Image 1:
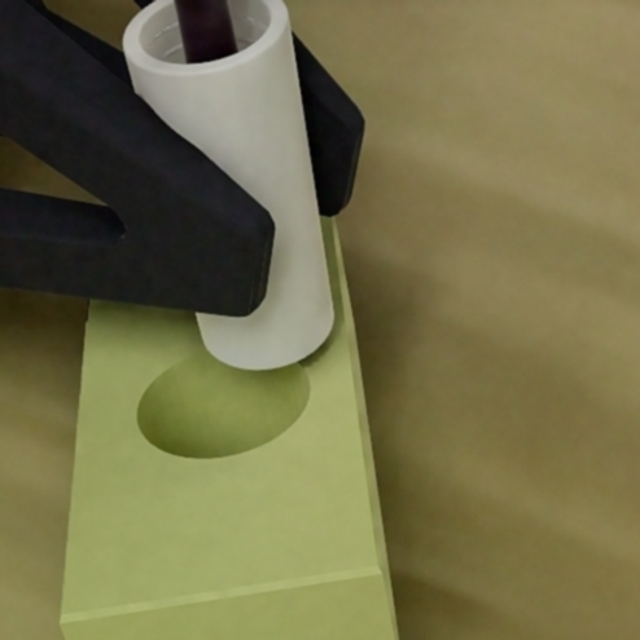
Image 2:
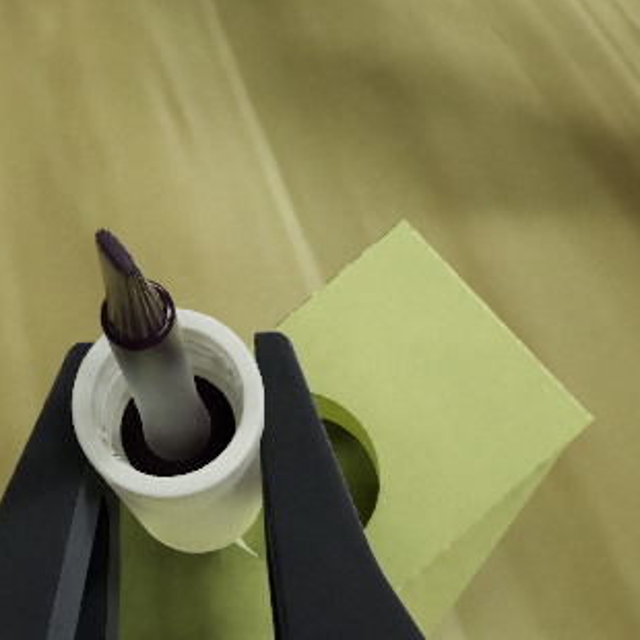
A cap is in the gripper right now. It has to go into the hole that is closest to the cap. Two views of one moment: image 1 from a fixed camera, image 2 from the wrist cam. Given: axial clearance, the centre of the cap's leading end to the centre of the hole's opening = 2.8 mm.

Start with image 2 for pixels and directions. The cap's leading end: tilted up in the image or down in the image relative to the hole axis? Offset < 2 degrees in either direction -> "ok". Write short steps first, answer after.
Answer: Leading end at (197, 483)
50 mm back along its center line: (156, 371)
If it were straight, that would be at (113, 419)
The difference has a component of 47.8 px up in the image
At about 12.46 px/mm, that's 47.8 / 12.46 = 3.8 mm
Its back end leans asin(3.8 / 50) = 4° that way, so its leading end points down in the image
So: down

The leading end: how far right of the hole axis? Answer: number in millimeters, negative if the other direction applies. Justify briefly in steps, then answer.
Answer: Leading end at (197, 483), hole at (293, 476)
Gap along the axis ≈ 2.8 mm
Pushed straight in, it lands at (201, 486)
Its miss has a component of 92.5 px left
Scale that way ≈ 8.38 px/mm
Offset = 92.5 / 8.38 = 11.0 mm
So: -11.0

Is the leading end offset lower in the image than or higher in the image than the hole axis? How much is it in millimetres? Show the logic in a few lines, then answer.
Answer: Leading end at (197, 483), hole at (293, 476)
Gap along the axis ≈ 2.8 mm
Pushed straight in, it lands at (201, 486)
Its miss has a component of 8.9 px down in the image
Scale that way ≈ 8.59 px/mm
Offset = 8.9 / 8.59 = 1.0 mm
So: lower, 1.0 mm

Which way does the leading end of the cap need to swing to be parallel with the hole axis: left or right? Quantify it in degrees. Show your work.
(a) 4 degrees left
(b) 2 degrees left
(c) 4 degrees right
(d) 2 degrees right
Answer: Leading end at (197, 483)
50 mm back along its center line: (156, 371)
If it were straight, that would be at (113, 419)
The difference has a component of 41.9 px right
At about 12.28 px/mm, that's 41.9 / 12.28 = 3.4 mm
Its back end leans asin(3.4 / 50) = 4° that way, so its leading end points left
So: c
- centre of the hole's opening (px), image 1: (223, 400)
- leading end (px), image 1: (268, 325)
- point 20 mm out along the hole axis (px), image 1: (186, 256)
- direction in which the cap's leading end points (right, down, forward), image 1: [0.16, 0.70, 0.69]
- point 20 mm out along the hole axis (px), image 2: (281, 455)
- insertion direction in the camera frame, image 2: [0.14, 0.32, 0.94]
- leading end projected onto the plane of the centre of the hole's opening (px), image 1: (272, 343)
